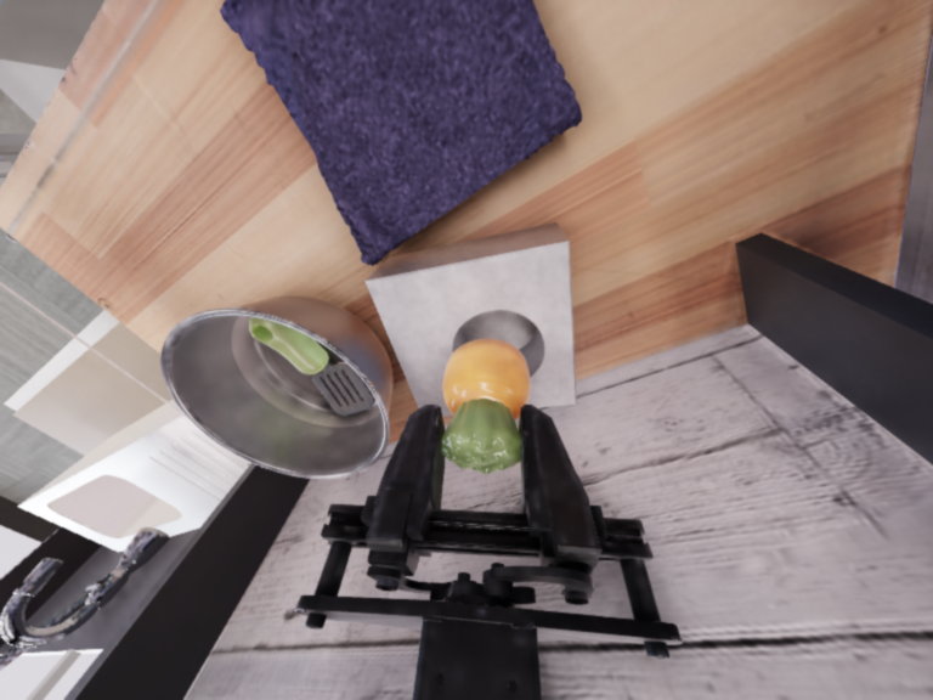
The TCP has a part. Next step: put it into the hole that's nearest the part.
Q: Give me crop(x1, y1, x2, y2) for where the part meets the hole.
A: crop(310, 230, 590, 510)
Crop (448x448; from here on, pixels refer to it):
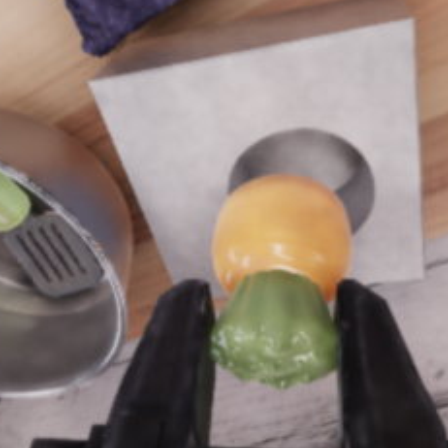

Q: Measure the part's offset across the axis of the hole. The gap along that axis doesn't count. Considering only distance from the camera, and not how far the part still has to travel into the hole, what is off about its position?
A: It is too far from the camera

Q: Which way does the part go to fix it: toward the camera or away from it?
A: Toward the camera, 6 mm.

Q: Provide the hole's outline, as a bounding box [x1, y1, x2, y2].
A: [227, 128, 374, 252]

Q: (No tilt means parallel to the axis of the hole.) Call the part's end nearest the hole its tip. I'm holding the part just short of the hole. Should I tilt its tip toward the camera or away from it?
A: Away from the camera.

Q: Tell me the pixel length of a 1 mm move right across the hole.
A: 3.4

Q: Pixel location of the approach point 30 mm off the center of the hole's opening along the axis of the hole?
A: (298, 264)

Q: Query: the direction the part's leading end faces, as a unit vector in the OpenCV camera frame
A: [0.09, -0.69, 0.72]

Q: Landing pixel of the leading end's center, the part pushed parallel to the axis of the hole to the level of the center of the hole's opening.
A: (284, 211)

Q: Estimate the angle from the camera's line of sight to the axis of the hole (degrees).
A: 34°

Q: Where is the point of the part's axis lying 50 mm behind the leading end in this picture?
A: (275, 376)

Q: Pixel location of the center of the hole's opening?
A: (299, 195)

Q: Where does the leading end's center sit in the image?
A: (283, 216)

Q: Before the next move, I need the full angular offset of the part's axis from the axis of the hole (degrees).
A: 10°
